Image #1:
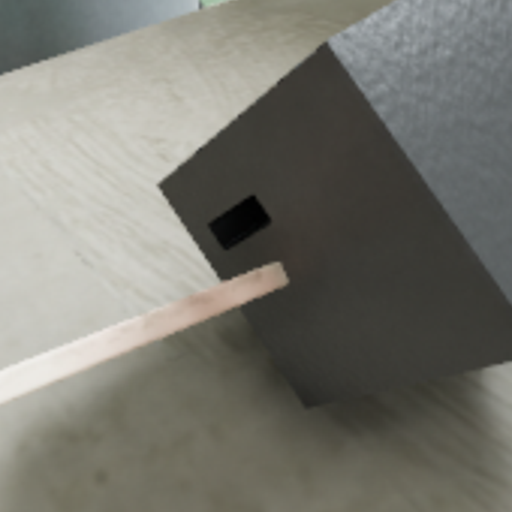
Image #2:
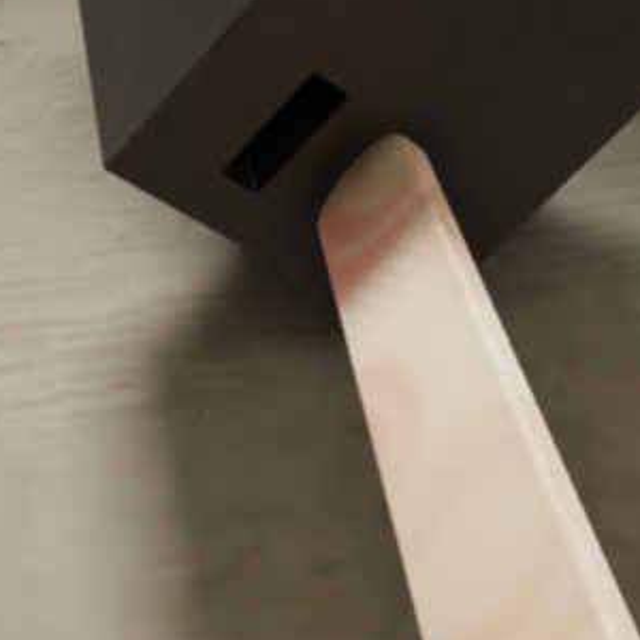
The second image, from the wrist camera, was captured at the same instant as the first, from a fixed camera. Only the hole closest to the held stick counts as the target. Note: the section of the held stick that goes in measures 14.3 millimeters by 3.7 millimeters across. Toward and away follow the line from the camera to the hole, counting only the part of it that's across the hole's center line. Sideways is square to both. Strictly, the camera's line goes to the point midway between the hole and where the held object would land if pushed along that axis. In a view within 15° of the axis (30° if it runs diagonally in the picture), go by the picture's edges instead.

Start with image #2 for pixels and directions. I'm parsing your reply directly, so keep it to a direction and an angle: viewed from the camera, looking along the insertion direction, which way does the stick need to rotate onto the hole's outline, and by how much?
counterclockwise 2°

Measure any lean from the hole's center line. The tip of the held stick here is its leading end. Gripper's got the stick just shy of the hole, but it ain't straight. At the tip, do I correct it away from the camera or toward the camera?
Toward

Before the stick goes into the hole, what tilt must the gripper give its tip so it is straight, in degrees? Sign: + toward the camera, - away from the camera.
+14°

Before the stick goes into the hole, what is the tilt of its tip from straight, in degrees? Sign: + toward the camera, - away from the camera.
-14°

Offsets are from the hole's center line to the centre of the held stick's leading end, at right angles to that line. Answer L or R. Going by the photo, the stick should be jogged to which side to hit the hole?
L

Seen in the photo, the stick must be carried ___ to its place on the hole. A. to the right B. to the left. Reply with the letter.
B

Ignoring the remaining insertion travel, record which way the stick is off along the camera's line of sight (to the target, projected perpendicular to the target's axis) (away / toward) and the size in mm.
Away, 7.0 mm
